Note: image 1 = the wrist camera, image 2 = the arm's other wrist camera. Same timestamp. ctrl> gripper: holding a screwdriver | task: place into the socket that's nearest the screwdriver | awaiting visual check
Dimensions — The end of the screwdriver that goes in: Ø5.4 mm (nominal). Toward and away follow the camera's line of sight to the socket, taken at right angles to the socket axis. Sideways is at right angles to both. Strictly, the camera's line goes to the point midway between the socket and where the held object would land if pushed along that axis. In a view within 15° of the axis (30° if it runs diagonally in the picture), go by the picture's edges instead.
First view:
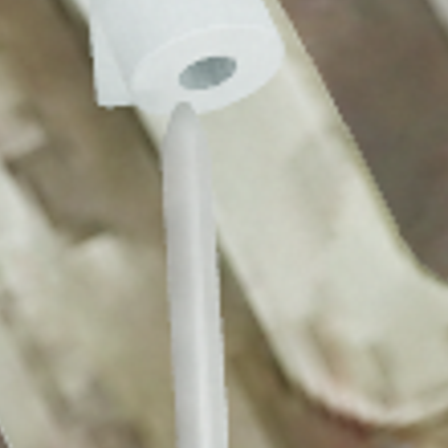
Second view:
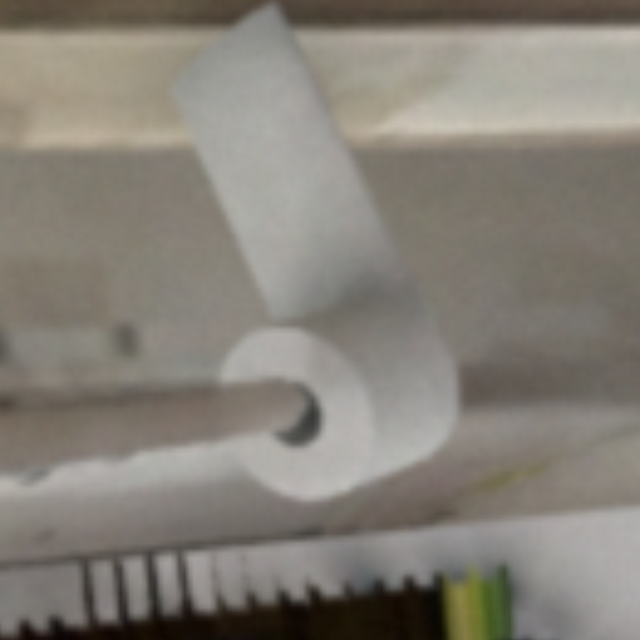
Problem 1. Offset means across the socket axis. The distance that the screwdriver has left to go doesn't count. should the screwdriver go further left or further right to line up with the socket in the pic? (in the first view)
further right
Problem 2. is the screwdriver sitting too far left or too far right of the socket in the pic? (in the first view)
too far left
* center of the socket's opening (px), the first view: (207, 73)
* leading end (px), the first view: (182, 102)
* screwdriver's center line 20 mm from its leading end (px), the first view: (190, 247)
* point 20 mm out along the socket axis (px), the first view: (264, 205)
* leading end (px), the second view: (300, 401)
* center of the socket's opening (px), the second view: (291, 413)
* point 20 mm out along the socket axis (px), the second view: (178, 455)
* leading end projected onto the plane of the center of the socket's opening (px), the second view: (318, 394)
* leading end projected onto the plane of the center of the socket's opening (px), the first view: (174, 82)
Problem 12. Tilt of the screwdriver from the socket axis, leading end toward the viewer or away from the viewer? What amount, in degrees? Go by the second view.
15 degrees away
